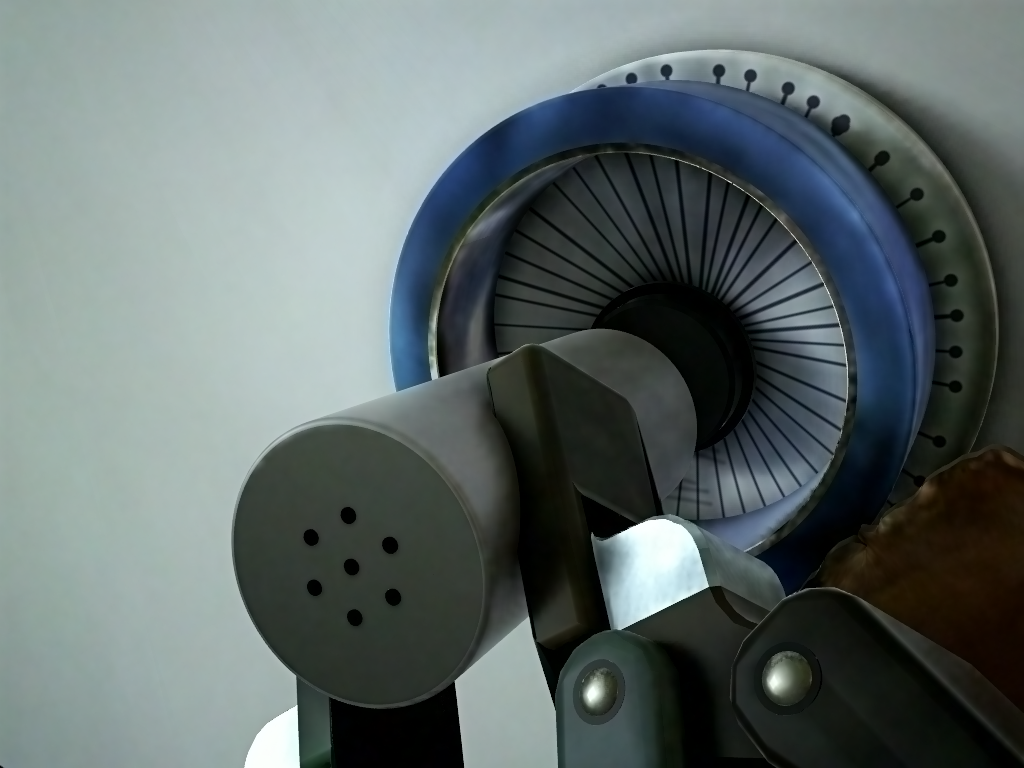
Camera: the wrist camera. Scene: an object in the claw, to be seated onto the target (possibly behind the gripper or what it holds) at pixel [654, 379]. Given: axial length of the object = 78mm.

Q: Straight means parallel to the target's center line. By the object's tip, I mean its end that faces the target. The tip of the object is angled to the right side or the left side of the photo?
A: It is angled to the left side.

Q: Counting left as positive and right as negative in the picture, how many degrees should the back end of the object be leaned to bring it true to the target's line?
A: 2°

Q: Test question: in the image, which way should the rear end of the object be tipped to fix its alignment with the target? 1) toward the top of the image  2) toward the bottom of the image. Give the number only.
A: 2

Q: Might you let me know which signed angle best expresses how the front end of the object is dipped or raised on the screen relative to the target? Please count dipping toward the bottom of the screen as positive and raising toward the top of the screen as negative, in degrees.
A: +7°

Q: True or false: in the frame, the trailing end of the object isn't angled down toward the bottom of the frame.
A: True
